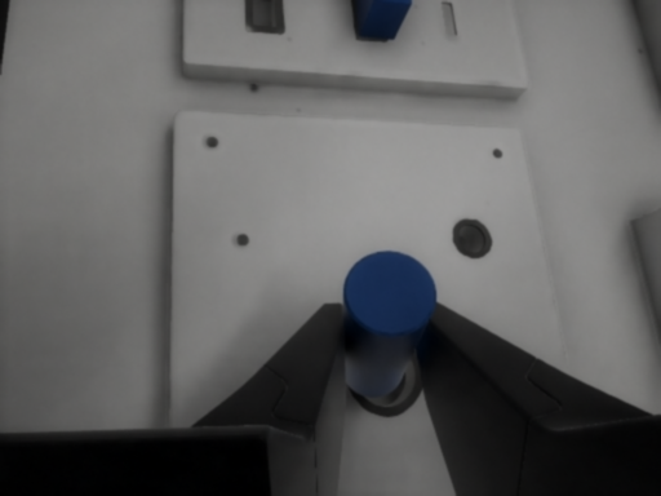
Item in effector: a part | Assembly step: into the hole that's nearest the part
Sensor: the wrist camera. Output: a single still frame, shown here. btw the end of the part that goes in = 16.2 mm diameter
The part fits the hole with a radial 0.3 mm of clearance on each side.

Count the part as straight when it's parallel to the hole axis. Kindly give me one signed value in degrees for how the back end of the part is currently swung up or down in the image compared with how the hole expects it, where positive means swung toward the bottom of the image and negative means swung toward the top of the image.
-13°

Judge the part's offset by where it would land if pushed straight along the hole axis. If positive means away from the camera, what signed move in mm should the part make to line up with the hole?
+4.6 mm

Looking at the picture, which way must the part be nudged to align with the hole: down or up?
Down

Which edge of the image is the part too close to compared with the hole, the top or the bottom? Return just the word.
top

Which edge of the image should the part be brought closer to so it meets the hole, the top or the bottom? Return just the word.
bottom

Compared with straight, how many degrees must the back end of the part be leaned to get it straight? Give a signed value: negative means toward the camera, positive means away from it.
+11°

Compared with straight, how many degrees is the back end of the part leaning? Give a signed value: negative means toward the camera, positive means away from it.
-11°

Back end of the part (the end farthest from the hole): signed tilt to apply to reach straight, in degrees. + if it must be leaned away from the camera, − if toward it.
11°
